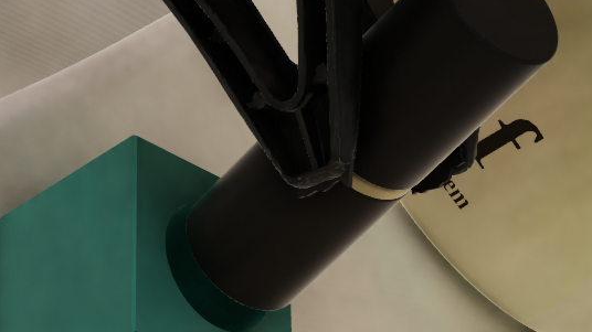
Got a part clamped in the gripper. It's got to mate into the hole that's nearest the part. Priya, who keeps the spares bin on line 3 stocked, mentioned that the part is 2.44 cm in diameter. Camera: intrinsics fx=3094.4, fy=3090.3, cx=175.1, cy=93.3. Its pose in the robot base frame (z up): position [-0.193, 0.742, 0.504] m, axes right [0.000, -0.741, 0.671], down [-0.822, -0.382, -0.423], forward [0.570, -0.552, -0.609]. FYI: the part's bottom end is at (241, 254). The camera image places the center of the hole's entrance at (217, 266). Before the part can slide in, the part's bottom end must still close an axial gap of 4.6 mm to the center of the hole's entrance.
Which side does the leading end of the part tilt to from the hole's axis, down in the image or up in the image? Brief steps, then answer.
Leading end at (241, 254)
50 mm back along its center line: (411, 89)
If it were straight, that would be at (445, 137)
The difference has a component of 58.9 px up in the image
At about 5.97 px/mm, that's 58.9 / 5.97 = 9.9 mm
Its tail end leans asin(9.9 / 50) = 11° that way, so its leading end points down in the image
=> down
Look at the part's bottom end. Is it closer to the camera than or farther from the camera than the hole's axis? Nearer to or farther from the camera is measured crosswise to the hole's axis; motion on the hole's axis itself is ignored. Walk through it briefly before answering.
Leading end at (241, 254), hole at (217, 266)
Gap along the axis ≈ 4.6 mm
Pushed straight in, it lands at (223, 264)
Its miss has a component of 6.1 px farther from the camera
Scale that way ≈ 3.5 px/mm
Offset = 6.1 / 3.5 = 1.7 mm
=> farther
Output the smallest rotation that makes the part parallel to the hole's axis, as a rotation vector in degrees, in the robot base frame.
[8, -8, 0]
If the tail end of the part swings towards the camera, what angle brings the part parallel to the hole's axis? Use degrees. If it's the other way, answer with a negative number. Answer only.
0
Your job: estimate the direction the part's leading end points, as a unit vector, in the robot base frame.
[-0.15, -0.13, -0.98]
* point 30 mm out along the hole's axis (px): (336, 198)
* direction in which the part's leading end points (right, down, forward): [-0.56, 0.59, 0.59]
